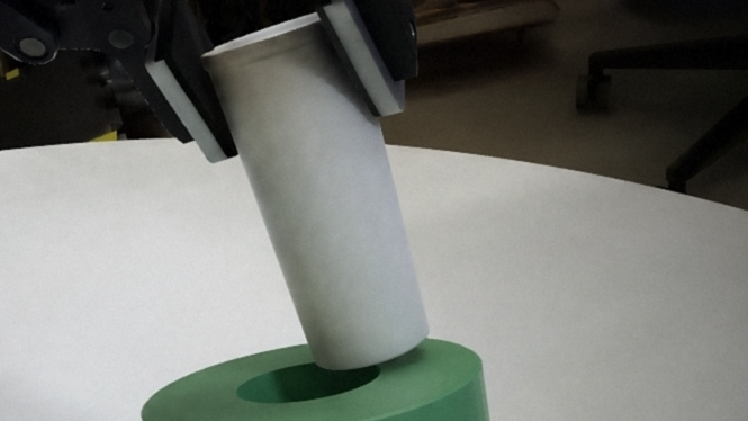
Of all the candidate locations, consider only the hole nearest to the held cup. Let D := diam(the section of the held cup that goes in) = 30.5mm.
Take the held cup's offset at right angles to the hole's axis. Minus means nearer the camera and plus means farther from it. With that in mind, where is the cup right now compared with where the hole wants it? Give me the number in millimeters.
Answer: +11.6 mm

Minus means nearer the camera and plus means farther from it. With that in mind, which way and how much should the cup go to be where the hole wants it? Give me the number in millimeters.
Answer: -11.6 mm

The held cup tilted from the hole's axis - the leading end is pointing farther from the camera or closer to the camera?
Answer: farther

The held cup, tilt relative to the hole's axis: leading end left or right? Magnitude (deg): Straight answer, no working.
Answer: 8 degrees right

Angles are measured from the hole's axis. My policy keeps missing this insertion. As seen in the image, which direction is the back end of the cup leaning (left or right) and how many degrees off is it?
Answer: Left, 8 degrees

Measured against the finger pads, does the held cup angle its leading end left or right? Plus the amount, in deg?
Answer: 1 degree right
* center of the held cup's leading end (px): [371, 345]
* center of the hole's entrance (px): [307, 380]
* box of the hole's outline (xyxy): [236, 360, 380, 403]
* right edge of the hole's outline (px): [380, 369]
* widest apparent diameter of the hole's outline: 146 px
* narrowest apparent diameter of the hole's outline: 36 px
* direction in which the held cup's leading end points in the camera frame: [0.32, 0.92, 0.25]
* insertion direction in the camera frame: [0.18, 0.97, 0.17]
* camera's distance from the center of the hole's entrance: 29.0 cm
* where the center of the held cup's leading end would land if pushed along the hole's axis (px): [373, 358]
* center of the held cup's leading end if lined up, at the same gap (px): [305, 367]
